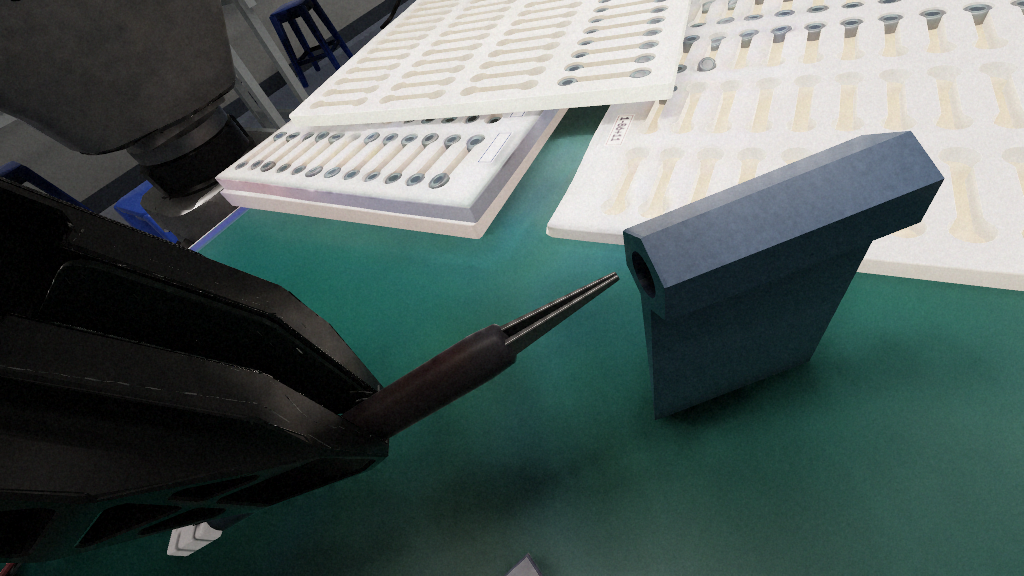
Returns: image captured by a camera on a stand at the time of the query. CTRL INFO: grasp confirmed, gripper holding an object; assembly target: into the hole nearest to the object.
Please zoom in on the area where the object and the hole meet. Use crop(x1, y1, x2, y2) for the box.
crop(430, 140, 680, 390)
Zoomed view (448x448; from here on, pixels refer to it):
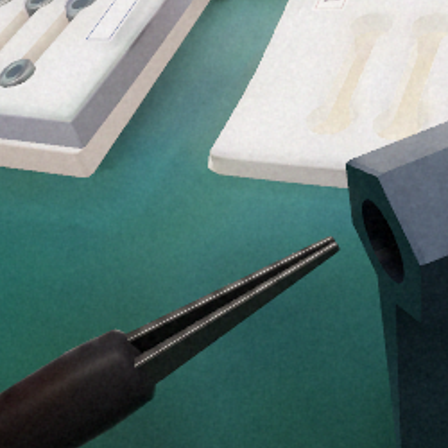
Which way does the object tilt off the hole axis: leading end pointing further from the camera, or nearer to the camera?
nearer
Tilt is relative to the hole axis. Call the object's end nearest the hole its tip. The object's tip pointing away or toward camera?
toward
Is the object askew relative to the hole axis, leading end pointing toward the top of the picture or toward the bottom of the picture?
up
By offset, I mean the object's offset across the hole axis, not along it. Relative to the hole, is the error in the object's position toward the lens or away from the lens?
Toward the lens
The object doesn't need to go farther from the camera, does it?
Yes, it does.
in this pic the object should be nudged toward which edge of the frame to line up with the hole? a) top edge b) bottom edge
b
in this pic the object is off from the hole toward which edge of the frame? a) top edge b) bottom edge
a
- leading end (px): (336, 242)
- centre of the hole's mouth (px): (382, 241)
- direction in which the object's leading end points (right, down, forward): [0.83, -0.52, -0.20]
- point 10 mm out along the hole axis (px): (289, 277)
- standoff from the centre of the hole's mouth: 6 mm
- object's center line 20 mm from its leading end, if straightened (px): (138, 320)
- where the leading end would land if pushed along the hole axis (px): (391, 220)
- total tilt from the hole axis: 14.3 degrees
